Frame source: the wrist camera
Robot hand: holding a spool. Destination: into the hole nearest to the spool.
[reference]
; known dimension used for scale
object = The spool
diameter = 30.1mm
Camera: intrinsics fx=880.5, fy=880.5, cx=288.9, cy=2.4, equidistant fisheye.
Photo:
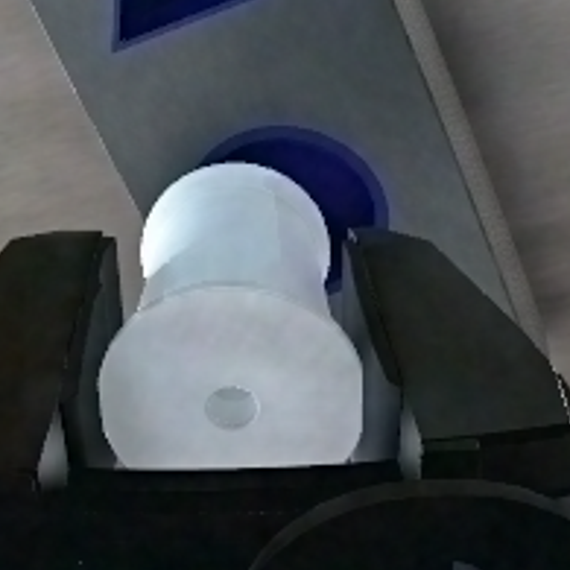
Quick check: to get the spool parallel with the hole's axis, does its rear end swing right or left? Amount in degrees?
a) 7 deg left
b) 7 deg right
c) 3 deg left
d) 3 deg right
a
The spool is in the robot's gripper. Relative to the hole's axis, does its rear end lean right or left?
right
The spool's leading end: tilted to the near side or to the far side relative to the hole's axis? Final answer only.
far side
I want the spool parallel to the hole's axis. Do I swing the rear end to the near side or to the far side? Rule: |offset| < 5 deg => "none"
far side
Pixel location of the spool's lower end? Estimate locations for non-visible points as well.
[235, 251]
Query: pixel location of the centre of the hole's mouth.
[286, 218]
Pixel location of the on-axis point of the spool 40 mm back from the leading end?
[232, 370]
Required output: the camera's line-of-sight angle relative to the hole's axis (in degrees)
32 deg
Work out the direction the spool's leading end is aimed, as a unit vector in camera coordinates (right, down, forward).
[-0.05, -0.09, 0.99]
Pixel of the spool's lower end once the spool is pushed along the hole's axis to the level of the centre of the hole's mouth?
[248, 214]
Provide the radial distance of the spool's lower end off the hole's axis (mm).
7 mm
